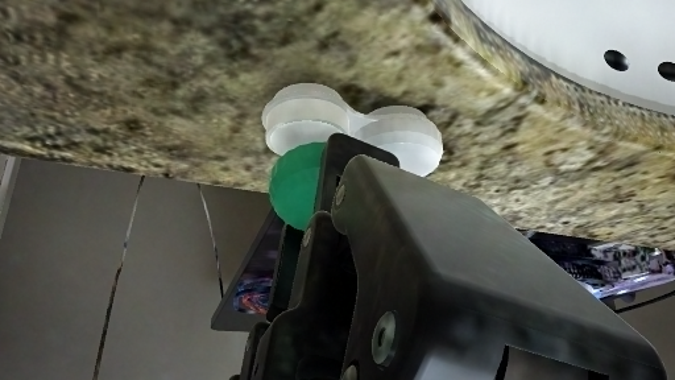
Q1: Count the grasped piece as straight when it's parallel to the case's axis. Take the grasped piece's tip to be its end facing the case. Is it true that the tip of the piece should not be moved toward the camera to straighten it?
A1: No

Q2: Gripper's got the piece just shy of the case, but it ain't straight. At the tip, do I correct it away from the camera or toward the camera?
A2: Toward

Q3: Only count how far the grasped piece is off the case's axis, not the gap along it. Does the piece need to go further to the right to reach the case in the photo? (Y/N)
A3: N

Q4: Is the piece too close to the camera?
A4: Yes.

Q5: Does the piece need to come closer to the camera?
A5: No.
